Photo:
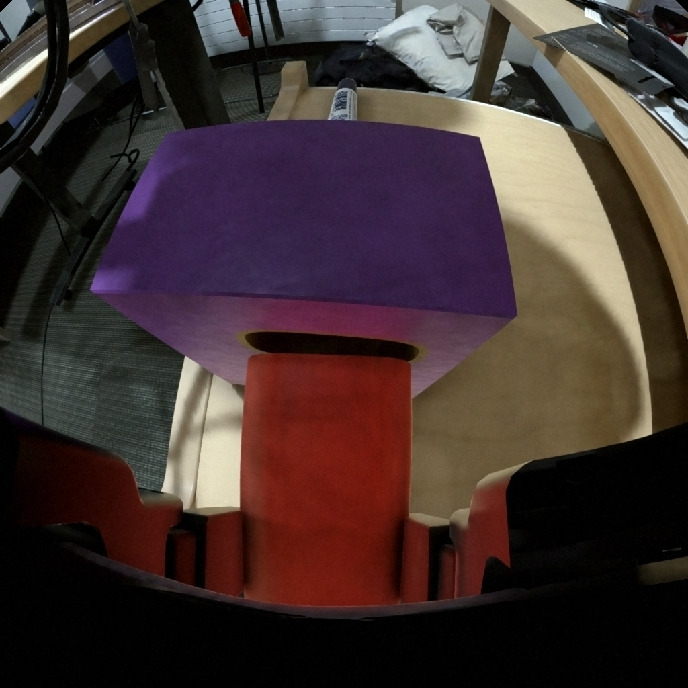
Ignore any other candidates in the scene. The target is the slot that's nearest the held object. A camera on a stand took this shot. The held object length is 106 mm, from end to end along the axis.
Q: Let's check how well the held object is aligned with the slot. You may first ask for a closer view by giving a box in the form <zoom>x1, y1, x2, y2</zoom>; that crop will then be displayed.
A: <zoom>160, 260, 530, 630</zoom>
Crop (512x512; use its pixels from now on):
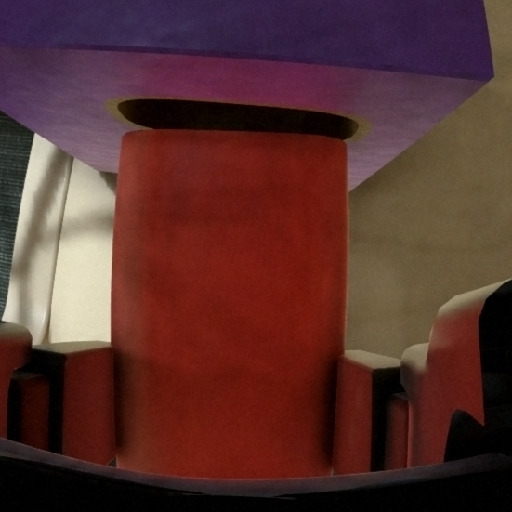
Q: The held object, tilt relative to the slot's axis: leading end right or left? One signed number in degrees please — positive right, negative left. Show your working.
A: Leading end at [233, 144]
50 mm back along its center line: [225, 412]
If it were straight, that would be at [210, 409]
The difference has a component of 15.3 px right
At about 5.59 px/mm, that's 15.3 / 5.59 = 2.7 mm
Its rear end leans asin(2.7 / 50) = 3° that way, so its leading end points left
=> -3
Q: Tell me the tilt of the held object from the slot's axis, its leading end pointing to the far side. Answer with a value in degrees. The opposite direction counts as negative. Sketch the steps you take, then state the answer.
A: Leading end at [233, 144]
50 mm back along its center line: [225, 412]
If it were straight, that would be at [210, 409]
The difference has a component of 2.6 px to the near side
At about 1.74 px/mm, that's 2.6 / 1.74 = 1.5 mm
Its rear end leans asin(1.5 / 50) = 2° that way, so its leading end points to the far side
=> 2
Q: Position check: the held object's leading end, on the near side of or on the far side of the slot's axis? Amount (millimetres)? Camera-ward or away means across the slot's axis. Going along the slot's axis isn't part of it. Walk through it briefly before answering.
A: Leading end at [233, 144], slot at [236, 123]
Gap along the axis ≈ 3.0 mm
Pushed straight in, it lands at [235, 129]
Its miss has a component of 6.5 px to the far side
Scale that way ≈ 1.51 px/mm
Offset = 6.5 / 1.51 = 4.3 mm
=> 4.3 mm to the far side
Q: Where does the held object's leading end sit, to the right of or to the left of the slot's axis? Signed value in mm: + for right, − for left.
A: -0.2
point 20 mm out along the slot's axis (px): [226, 234]
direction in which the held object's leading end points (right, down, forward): [0.02, -0.94, 0.33]
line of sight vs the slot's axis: 73°
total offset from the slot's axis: 4.3 mm
